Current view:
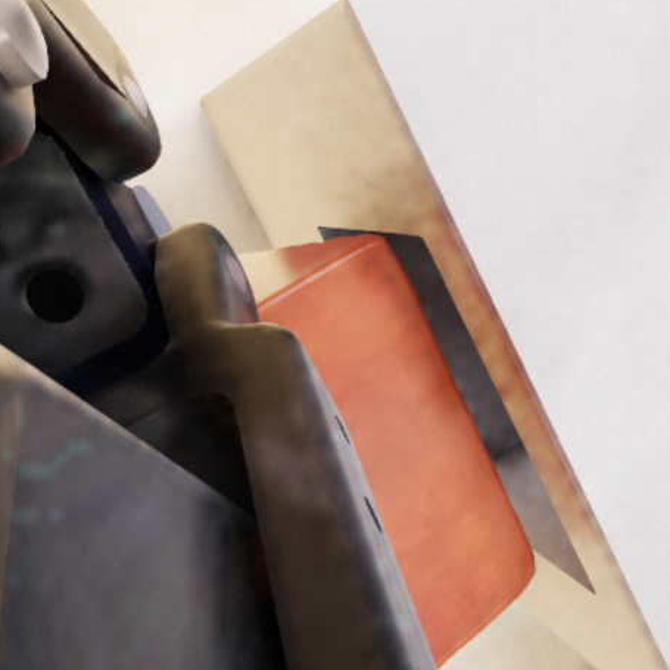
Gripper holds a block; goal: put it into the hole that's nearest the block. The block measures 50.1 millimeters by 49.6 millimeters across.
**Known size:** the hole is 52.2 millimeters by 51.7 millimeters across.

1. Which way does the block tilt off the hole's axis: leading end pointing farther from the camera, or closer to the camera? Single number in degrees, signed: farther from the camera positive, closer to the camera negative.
15

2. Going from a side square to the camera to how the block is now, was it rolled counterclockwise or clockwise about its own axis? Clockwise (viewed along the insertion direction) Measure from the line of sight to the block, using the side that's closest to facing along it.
Clockwise

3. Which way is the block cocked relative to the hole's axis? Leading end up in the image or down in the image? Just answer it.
Up

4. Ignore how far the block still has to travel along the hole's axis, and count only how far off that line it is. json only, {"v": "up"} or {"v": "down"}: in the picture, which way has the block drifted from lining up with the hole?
{"v": "up"}

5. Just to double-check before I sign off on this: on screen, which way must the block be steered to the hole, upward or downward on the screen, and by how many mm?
Downward, 4 mm
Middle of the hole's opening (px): [438, 387]
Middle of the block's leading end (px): [370, 397]
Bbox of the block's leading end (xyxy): [228, 226, 548, 573]
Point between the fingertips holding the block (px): [255, 457]
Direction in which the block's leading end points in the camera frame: [0.74, -0.43, 0.51]
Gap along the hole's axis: 9 mm
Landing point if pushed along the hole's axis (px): [424, 364]
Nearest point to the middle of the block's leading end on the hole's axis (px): [384, 420]
